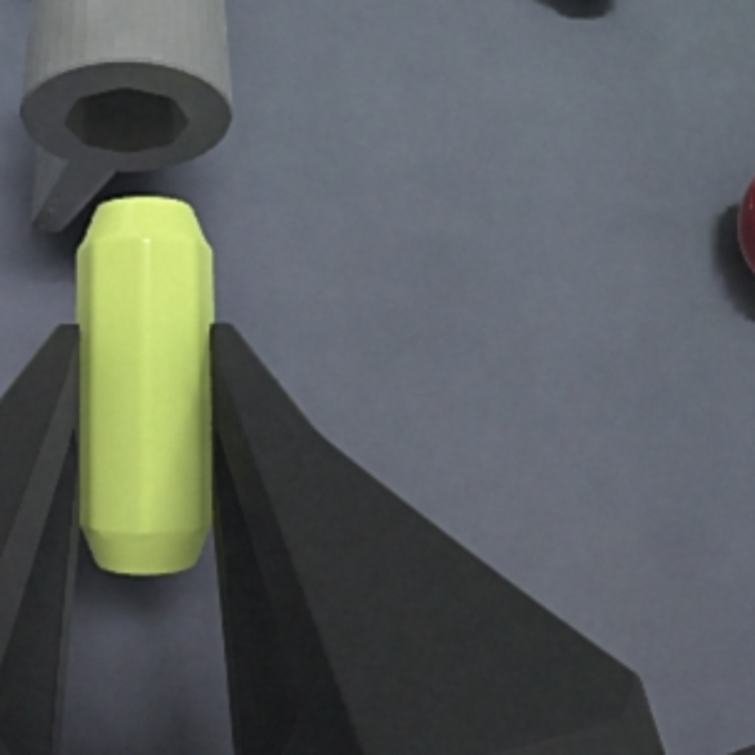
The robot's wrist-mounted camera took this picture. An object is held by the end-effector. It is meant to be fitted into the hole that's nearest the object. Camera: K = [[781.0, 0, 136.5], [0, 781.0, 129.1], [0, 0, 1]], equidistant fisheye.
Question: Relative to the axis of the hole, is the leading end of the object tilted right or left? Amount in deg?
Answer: left, 0.5°
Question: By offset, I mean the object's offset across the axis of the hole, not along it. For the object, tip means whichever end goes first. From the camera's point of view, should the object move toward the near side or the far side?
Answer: Toward the far side.
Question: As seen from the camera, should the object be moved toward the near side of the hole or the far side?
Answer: far
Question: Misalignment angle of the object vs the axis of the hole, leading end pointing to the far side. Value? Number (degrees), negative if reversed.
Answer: -11.9
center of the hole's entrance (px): x=126, y=122
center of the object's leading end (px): x=144, y=207
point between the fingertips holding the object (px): x=145, y=356
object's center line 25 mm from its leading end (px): x=145, y=381
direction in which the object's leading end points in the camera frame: [-0.01, -0.95, 0.32]
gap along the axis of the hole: 16.7 mm
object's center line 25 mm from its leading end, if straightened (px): x=144, y=376
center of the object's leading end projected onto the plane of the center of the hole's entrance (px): x=143, y=109
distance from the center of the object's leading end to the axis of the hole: 4.7 mm
